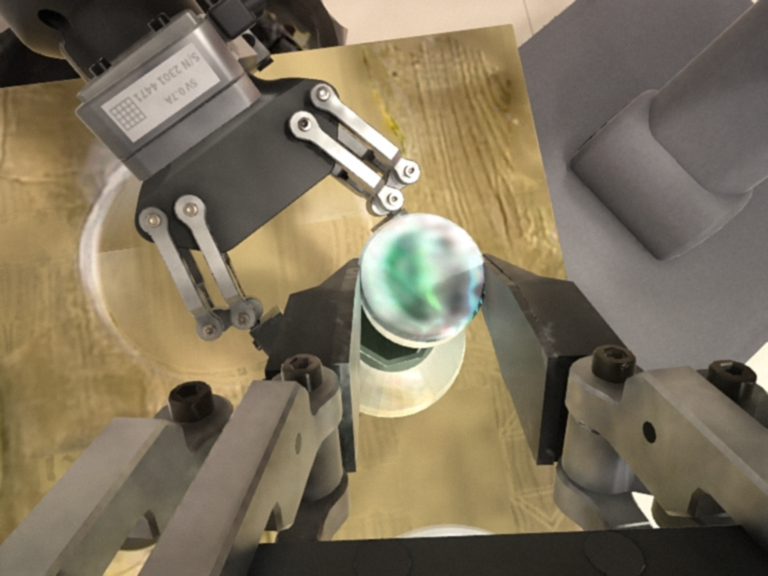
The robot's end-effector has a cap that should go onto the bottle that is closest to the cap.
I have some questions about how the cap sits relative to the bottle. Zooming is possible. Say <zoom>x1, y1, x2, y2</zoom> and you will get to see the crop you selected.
<zoom>290, 180, 530, 420</zoom>
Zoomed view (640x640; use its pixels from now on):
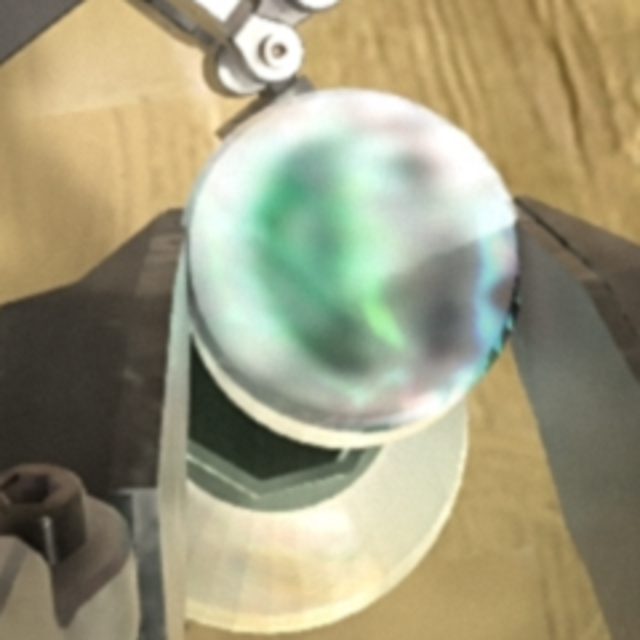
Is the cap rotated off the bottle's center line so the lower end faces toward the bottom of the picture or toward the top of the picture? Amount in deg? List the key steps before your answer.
Lower end at [342, 289]
10 mm back along its center line: [349, 266]
If it were straight, that would be at [352, 271]
The difference has a component of 5.9 px toward the top of the picture
At about 11.1 px/mm, that's 5.9 / 11.1 = 0.5 mm
Its top leans asin(0.5 / 10) = 3° that way, so its lower end points toward the bottom of the picture
Answer: 3° down
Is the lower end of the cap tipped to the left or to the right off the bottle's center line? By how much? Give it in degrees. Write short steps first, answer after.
Lower end at [342, 289]
10 mm back along its center line: [349, 266]
If it were straight, that would be at [352, 271]
The difference has a component of 2.5 px to the left
At about 11.23 px/mm, that's 2.5 / 11.23 = 0.2 mm
Its top leans asin(0.2 / 10) = 1° that way, so its lower end points to the right
Answer: 1° right
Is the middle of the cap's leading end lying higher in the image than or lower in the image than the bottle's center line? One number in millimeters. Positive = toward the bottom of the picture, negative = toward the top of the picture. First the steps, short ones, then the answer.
Lower end at [342, 289], bottle at [275, 370]
Gap along the axis ≈ 9.1 mm
Pushed straight on, it lands at [334, 302]
Its miss has a component of 68.3 px toward the top of the picture
Scale that way ≈ 9.78 px/mm
Offset = 68.3 / 9.78 = 7.0 mm
Answer: -7.0
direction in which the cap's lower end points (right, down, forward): [0.00, 0.21, 0.98]
